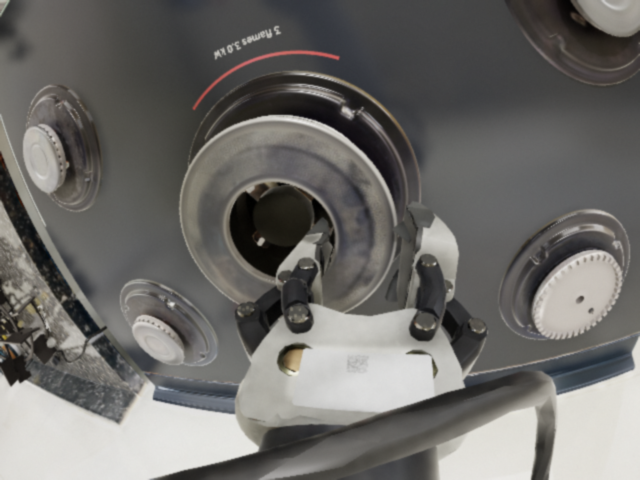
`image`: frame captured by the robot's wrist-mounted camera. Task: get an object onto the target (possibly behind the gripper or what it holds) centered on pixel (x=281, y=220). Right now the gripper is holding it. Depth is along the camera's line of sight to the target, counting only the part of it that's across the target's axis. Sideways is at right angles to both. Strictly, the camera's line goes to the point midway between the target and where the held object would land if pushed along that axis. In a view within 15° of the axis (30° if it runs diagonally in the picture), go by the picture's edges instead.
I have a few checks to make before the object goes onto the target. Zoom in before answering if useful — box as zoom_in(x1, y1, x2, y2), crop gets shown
zoom_in(90, 40, 450, 400)
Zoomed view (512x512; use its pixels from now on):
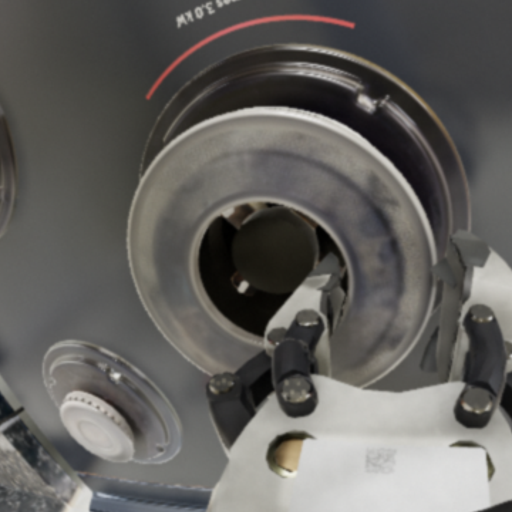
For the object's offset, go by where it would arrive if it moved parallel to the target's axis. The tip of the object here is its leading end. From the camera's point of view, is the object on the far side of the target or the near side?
The near side
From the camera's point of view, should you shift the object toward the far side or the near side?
The far side
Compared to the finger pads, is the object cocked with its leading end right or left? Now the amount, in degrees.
Can't tell exactly from this view: probably between 13° left and 18° right. A closer look or another angle would help.
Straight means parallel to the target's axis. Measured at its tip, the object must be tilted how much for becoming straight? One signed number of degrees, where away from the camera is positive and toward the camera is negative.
-3°
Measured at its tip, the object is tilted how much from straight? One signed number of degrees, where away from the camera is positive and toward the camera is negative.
+3°
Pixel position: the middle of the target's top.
x=271, y=256
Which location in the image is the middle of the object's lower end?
x=270, y=274
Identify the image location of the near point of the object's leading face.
x=357, y=135
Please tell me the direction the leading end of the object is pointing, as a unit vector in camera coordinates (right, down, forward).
[0.16, -0.47, 0.87]
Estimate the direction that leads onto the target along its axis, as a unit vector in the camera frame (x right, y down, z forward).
[0.18, -0.51, 0.84]
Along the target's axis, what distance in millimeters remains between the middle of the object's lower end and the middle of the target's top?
20.5 mm
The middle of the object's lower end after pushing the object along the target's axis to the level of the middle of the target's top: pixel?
x=283, y=252
